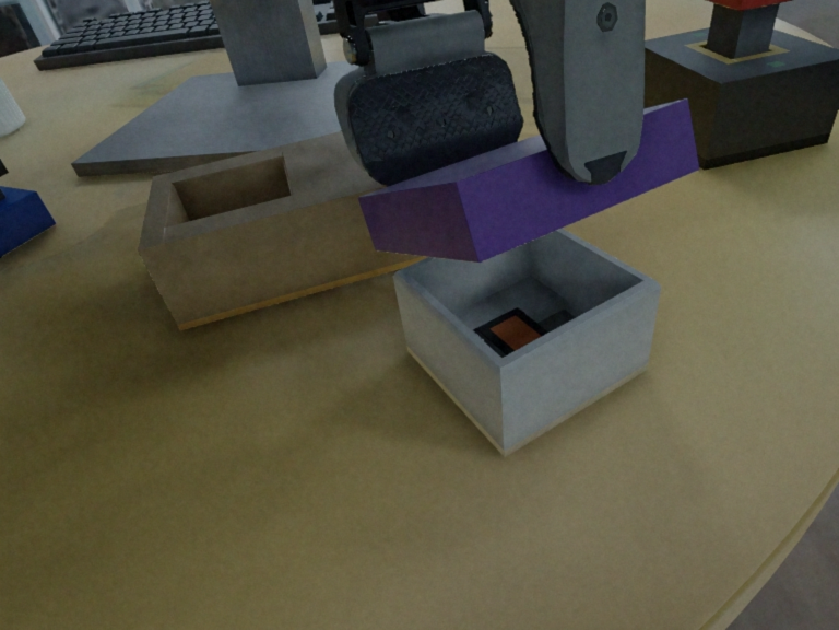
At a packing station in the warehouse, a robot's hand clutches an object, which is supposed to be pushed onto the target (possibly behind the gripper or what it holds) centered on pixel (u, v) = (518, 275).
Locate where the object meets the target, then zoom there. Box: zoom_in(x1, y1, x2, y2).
zoom_in(330, 40, 780, 490)
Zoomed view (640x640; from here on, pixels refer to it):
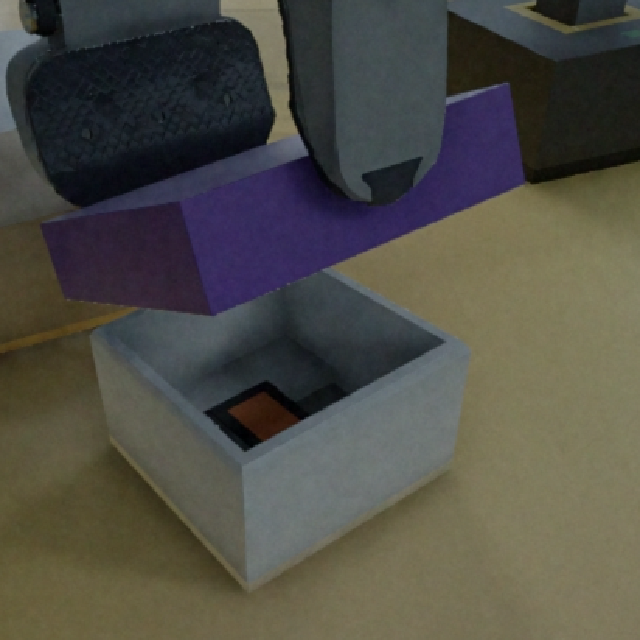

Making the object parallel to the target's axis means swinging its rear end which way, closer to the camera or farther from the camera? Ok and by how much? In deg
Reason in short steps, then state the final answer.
If it were straight, the object would be seen about 60° from end-on
It's seen about 81° from end-on
Its rear end leans 81 - 60 = 21° farther from the camera, so its bottom points closer to the camera
So: 21 degrees closer

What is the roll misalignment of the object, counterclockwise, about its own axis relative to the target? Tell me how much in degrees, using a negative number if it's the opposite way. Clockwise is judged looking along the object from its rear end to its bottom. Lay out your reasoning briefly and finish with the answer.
Across its bottom, its midline runs from (123, 307) to (393, 198)
Matched to the target, that would run from (124, 307) to (392, 198)
So it's rolled about 1° clockwise
So: -1

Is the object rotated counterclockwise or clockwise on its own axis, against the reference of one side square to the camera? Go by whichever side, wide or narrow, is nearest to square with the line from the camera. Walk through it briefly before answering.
Across its bottom, its midline runs from (123, 307) to (393, 198)
Square to the camera, that would run from (111, 294) to (438, 199)
So it's rolled about 32° counterclockwise
So: Counterclockwise

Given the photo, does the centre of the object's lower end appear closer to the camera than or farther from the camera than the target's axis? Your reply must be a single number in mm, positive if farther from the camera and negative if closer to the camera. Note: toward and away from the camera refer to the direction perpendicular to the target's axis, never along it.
-0.2

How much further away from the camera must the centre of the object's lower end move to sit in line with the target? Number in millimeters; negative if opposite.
+0.2

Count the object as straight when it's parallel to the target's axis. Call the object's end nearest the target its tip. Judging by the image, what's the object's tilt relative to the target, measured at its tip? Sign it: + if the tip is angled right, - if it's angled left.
13°

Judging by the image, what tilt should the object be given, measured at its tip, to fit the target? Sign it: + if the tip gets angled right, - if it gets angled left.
-13°

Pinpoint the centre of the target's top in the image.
(267, 335)

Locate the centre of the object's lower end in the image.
(267, 249)

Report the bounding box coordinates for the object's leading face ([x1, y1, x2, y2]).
[64, 184, 526, 317]

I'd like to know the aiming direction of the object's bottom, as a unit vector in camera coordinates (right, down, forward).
[0.30, 0.91, 0.28]

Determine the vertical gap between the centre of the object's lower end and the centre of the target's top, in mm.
21.2

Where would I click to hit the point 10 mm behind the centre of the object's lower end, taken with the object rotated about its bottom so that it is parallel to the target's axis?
(266, 203)

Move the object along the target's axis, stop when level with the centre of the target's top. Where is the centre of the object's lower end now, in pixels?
(270, 335)
